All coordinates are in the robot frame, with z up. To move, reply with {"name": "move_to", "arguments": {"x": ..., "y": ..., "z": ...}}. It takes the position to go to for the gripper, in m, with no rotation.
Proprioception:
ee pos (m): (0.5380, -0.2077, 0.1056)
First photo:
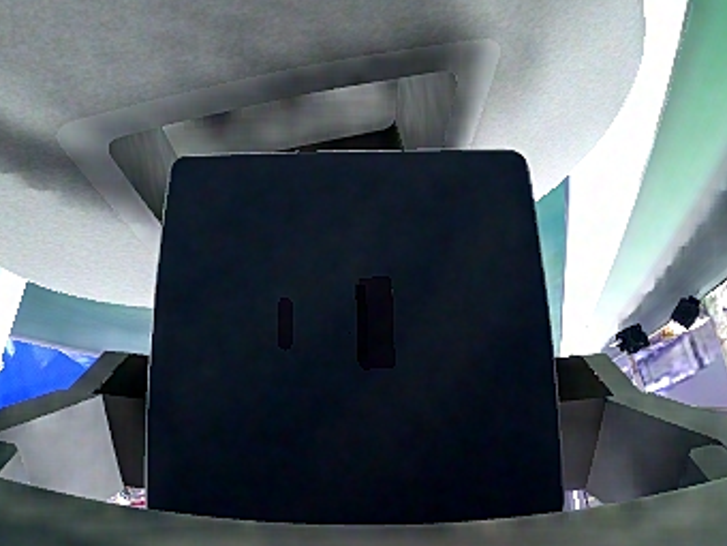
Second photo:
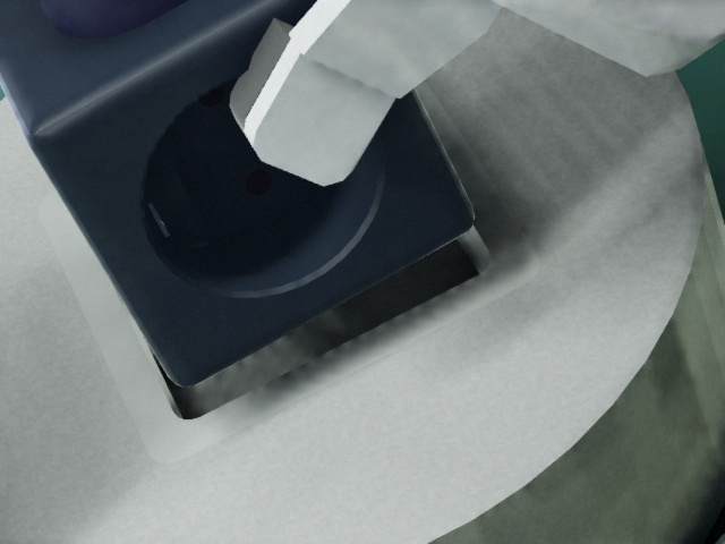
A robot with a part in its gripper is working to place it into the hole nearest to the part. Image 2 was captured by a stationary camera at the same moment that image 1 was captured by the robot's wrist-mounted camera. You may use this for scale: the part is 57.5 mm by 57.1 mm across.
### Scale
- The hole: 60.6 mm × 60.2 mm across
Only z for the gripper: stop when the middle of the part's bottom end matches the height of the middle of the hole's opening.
{"name": "move_to", "arguments": {"x": 0.5380, "y": -0.2077, "z": 0.0981}}
